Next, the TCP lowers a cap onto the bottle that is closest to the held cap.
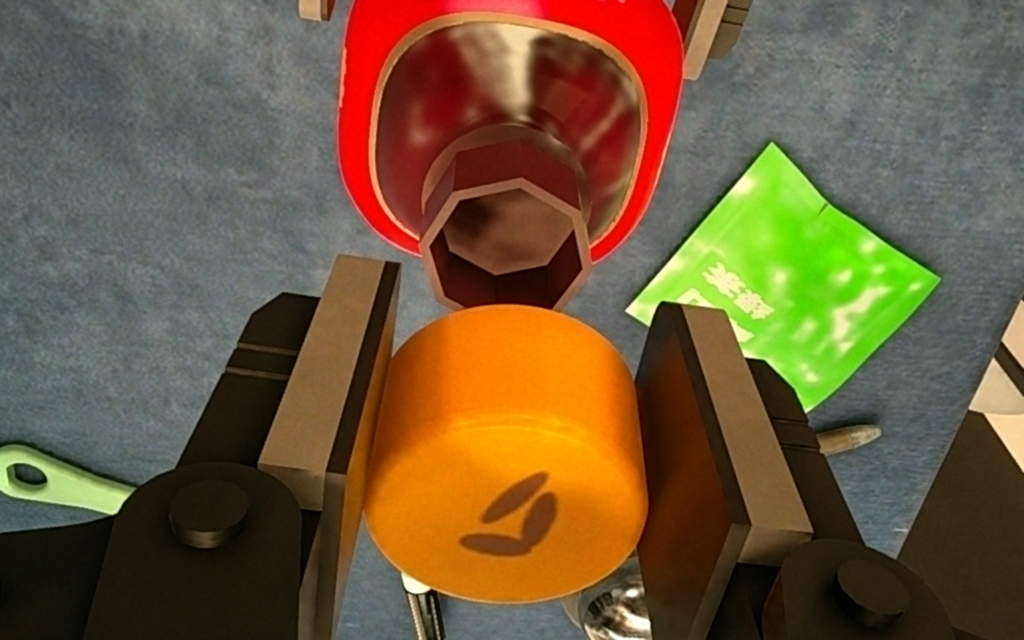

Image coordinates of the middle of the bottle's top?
(506, 258)

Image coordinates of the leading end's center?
(507, 404)

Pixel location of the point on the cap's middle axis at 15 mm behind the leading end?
(505, 501)

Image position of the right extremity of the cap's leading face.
(635, 406)

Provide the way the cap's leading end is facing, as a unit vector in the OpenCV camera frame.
[0.01, -0.61, 0.79]

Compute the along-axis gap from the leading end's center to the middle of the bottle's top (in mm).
28.5 mm

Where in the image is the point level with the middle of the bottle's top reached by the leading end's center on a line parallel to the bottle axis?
(507, 282)

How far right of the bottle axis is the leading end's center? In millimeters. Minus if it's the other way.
0.2

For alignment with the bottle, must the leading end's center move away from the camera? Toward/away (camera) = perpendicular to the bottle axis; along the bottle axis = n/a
no

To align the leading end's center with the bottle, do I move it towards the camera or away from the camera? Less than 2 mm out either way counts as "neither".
towards

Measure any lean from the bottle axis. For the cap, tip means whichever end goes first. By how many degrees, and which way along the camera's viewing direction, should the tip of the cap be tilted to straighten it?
5° away from the camera

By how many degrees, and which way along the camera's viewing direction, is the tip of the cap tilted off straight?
5° toward the camera
